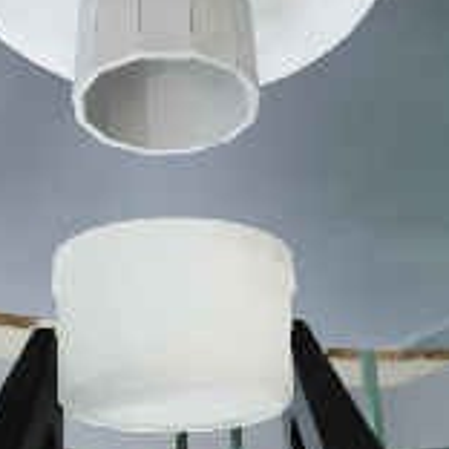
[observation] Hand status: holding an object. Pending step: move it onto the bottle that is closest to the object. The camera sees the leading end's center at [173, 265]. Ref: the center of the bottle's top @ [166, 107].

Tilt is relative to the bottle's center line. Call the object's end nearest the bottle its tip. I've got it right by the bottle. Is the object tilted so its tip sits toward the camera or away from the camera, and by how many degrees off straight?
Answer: Tip away from the camera, 2°

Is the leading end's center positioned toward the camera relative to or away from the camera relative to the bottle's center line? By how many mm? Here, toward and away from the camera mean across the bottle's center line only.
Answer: 12.8 mm away

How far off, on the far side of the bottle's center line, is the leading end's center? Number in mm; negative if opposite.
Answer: 12.8
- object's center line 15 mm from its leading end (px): [176, 348]
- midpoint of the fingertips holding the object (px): [170, 345]
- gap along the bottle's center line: 23.8 mm
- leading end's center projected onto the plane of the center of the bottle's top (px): [171, 145]
